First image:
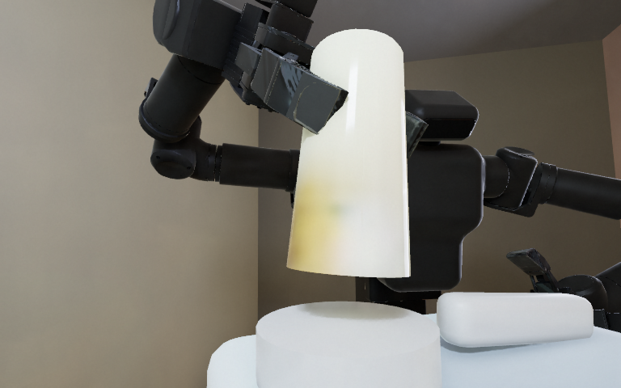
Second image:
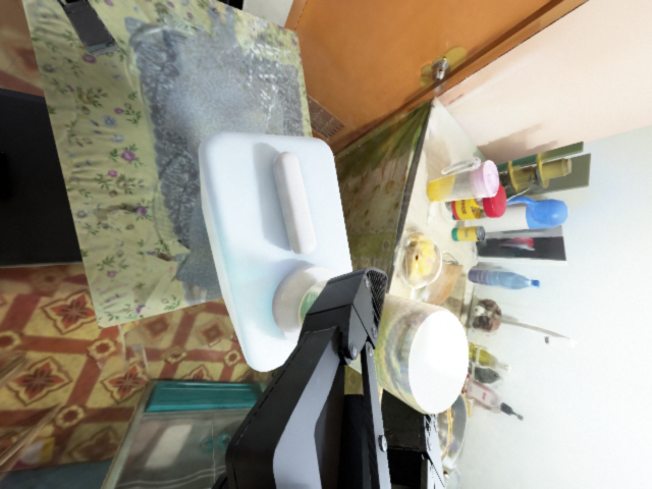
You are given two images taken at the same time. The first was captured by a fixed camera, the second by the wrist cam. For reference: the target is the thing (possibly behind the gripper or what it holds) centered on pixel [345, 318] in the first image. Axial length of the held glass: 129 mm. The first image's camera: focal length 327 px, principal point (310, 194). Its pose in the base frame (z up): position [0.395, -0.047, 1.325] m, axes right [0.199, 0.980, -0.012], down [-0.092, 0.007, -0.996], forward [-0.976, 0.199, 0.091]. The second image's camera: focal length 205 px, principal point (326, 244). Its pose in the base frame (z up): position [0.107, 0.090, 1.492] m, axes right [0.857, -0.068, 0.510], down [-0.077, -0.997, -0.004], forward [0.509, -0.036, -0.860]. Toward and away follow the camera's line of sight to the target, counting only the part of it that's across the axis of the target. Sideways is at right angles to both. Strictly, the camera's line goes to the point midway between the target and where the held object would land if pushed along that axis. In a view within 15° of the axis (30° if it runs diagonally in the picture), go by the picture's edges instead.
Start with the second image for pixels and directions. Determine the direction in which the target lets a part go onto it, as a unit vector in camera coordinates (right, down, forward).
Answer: [-0.51, 0.00, 0.86]

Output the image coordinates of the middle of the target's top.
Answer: (317, 307)

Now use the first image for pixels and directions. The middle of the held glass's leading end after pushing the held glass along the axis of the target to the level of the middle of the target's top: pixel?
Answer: (348, 317)

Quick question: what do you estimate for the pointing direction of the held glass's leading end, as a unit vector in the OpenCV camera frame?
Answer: [-0.06, 0.99, -0.15]

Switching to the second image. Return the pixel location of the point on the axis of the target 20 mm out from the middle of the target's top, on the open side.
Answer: (326, 311)

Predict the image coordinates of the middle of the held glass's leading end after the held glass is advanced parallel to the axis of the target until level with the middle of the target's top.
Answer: (316, 305)

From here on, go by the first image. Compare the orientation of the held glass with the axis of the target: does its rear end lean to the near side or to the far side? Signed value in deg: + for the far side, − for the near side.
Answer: +3.7

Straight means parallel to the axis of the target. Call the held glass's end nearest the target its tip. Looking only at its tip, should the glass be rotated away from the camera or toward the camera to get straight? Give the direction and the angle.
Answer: Away from the camera, 3.7°

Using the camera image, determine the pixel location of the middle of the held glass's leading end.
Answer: (347, 270)

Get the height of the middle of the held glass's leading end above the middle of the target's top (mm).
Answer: 26

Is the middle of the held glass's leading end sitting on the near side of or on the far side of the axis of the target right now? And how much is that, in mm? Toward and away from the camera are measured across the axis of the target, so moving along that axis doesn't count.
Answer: 2 mm to the far side

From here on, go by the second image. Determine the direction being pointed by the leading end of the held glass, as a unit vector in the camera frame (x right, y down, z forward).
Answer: [-0.47, 0.08, 0.88]

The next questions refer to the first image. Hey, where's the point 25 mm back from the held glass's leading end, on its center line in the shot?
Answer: (349, 225)

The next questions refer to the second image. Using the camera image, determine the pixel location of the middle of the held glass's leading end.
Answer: (327, 311)

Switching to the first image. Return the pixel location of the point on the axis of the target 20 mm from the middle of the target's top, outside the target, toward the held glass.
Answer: (344, 281)
